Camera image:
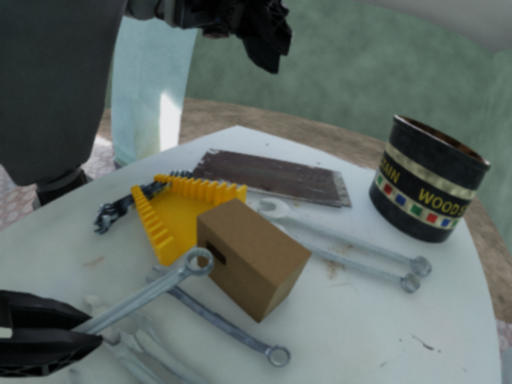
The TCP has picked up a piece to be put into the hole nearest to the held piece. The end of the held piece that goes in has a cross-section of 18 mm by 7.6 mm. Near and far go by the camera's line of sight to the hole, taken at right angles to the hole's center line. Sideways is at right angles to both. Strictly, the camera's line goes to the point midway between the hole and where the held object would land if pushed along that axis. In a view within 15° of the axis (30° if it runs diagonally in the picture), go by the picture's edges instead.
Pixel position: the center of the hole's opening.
(215, 252)

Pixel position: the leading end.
(211, 254)

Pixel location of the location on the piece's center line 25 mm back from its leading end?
(177, 275)

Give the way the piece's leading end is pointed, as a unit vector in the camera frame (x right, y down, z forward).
[0.72, -0.41, 0.56]

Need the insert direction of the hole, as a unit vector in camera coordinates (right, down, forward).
[0.67, -0.33, 0.67]

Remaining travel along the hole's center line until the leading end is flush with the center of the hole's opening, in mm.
3.1 mm

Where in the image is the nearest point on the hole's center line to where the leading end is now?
(211, 255)

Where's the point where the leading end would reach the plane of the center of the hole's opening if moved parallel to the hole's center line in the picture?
(214, 252)

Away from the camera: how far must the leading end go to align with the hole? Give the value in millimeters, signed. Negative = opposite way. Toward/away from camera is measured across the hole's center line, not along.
-0.5

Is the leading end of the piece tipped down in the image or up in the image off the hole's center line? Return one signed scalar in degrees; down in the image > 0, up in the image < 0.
-1

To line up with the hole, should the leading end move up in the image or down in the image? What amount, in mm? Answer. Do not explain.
0.5 mm down

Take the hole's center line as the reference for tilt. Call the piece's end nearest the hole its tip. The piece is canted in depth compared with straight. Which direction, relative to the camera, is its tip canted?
Toward the camera

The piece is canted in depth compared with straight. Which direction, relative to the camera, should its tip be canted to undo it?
Away from the camera

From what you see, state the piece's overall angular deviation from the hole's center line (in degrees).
9
